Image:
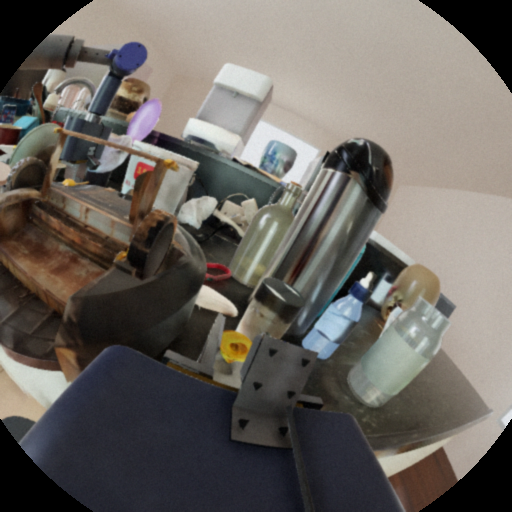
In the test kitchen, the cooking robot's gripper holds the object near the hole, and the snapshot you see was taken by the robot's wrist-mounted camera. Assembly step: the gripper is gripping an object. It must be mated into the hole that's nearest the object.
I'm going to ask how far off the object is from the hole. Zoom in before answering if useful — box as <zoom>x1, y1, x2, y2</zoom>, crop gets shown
<zoom>160, 320, 260, 420</zoom>
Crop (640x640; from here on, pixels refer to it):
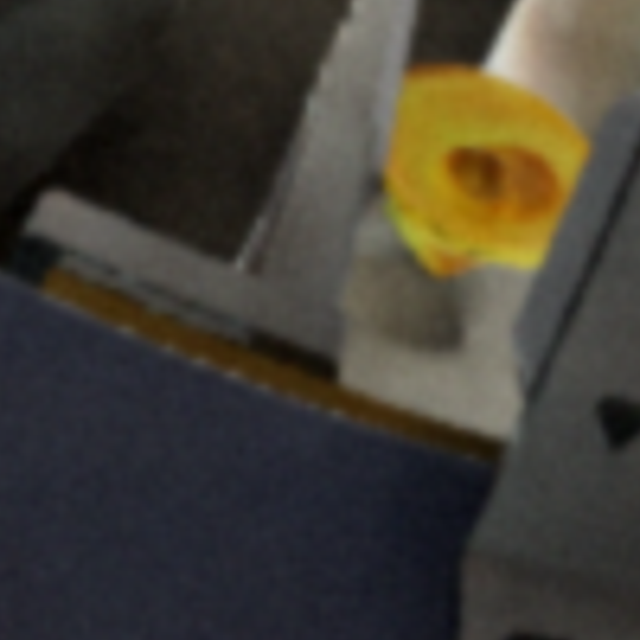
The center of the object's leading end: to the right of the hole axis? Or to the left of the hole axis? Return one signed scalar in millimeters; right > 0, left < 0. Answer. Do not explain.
-0.3
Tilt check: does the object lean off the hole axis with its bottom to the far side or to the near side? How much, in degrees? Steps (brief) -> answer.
If it were straight, the object would be seen about 45° from end-on
It's seen about 46° from end-on
Its rear end leans 46 - 45 = 1° to the far side, so its bottom points to the near side
So: 1° to the near side
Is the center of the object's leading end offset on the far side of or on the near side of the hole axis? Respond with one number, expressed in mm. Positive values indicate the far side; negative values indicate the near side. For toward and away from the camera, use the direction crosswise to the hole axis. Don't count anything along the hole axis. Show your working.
Bottom at (445, 231), hole at (412, 284)
Gap along the axis ≈ 19.2 mm
Pushed straight in, it lands at (397, 303)
Its miss has a component of 23.2 px to the near side
Scale that way ≈ 4.58 px/mm
Offset = 23.2 / 4.58 = 5.1 mm
So: -5.1
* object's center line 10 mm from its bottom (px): (471, 189)
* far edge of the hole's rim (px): (443, 237)
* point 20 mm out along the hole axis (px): (461, 210)
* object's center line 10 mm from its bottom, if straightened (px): (472, 190)
